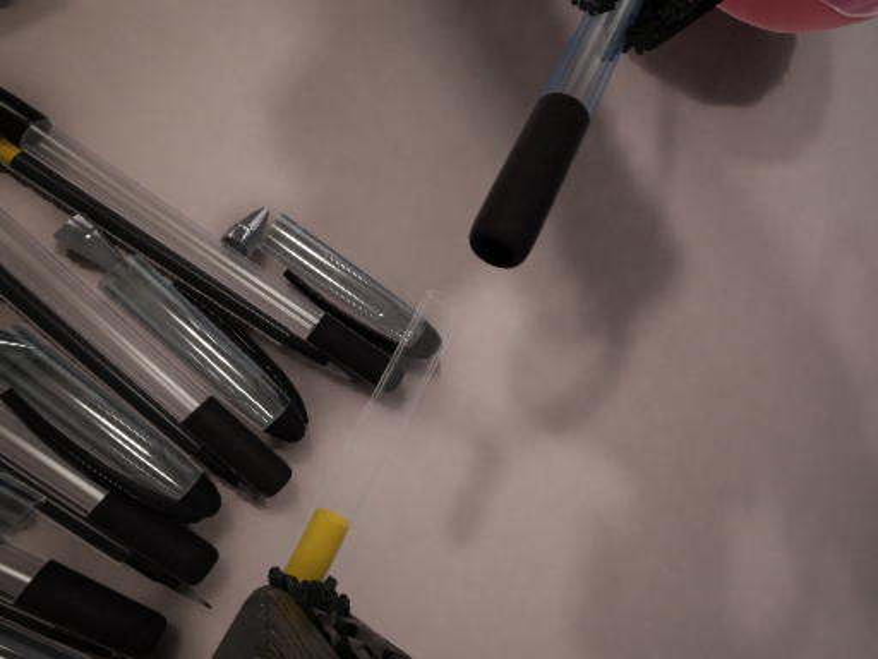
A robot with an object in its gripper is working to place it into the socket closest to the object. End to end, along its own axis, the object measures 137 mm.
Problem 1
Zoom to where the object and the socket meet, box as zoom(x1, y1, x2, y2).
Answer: zoom(240, 140, 600, 500)
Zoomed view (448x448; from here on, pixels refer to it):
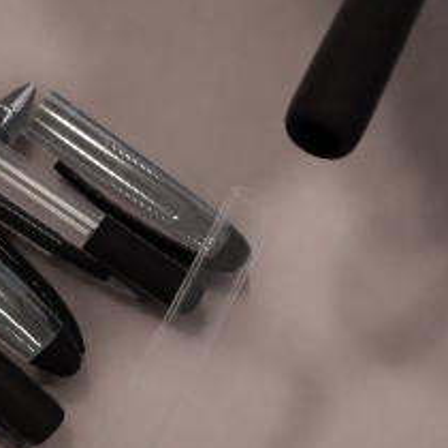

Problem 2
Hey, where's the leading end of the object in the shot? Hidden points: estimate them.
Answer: (255, 199)

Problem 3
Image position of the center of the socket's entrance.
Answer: (317, 137)

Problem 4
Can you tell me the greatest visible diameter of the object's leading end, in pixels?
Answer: 52 px

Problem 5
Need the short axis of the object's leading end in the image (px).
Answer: 12 px

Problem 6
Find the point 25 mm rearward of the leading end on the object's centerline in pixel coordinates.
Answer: (145, 414)

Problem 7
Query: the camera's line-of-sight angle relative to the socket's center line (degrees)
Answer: 61°

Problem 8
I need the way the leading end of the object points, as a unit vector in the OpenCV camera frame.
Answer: [0.45, -0.88, 0.18]

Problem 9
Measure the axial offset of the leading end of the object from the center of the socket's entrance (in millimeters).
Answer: 10.9 mm

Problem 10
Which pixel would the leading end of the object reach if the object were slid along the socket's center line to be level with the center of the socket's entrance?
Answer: (296, 119)

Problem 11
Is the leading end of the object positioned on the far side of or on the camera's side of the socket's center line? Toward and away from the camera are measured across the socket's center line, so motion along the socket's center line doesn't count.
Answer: camera's side

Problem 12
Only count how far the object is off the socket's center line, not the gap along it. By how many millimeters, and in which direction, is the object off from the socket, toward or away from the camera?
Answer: 1.7 mm toward the camera

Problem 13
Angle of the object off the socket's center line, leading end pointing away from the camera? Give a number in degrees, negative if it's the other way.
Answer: -8

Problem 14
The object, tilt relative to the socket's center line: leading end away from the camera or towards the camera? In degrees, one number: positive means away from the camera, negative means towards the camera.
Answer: -8

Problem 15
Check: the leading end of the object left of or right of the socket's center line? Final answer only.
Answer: left

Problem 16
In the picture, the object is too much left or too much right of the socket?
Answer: Too much left

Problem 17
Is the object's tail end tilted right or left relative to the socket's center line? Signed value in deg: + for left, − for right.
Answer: 0

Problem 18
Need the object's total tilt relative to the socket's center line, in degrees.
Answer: 8°
